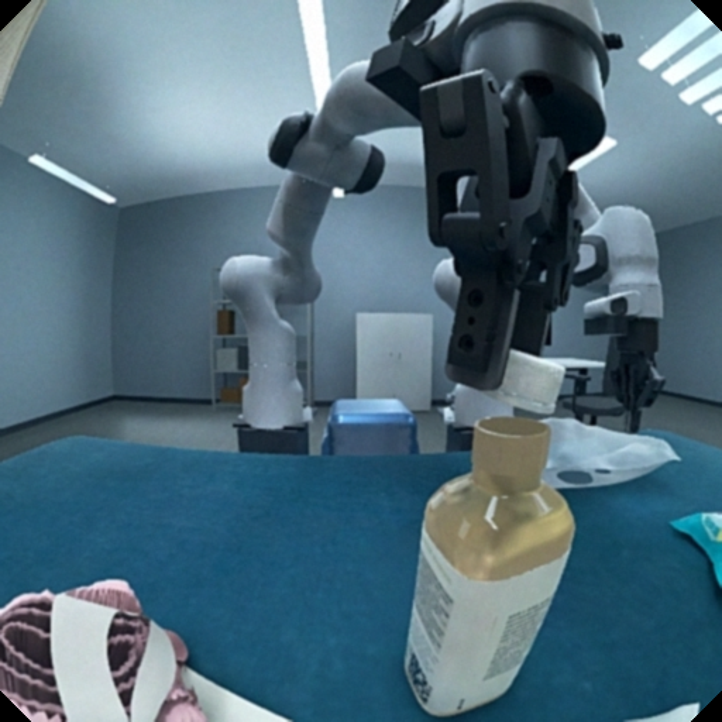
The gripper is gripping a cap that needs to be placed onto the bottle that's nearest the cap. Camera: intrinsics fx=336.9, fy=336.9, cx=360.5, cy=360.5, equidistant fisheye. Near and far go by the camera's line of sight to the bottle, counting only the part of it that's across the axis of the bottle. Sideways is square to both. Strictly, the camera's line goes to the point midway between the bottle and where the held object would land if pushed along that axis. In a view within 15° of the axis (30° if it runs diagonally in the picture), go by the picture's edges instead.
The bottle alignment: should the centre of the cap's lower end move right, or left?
Right
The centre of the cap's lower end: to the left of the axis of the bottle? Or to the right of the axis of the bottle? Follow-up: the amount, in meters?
0.0016 m left
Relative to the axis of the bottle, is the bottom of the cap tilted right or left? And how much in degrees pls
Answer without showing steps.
15.3° left
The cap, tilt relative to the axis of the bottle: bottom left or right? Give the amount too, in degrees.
15.3° left
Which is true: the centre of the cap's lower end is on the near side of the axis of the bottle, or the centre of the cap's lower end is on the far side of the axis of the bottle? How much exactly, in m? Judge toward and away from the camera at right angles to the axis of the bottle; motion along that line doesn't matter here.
Can't tell exactly from this view: somewhere between 0.0000 m and 0.0100 m to the far side. I'd look again from closer, or from another side.
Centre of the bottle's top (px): [512, 425]
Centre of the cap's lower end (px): [511, 397]
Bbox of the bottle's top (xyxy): [474, 416, 551, 437]
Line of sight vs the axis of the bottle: 75.4°
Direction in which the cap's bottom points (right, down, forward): [-0.25, 0.95, 0.18]
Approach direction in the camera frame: [0.00, 1.00, 0.08]
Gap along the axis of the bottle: 0.0107 m
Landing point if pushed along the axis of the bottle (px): [509, 422]
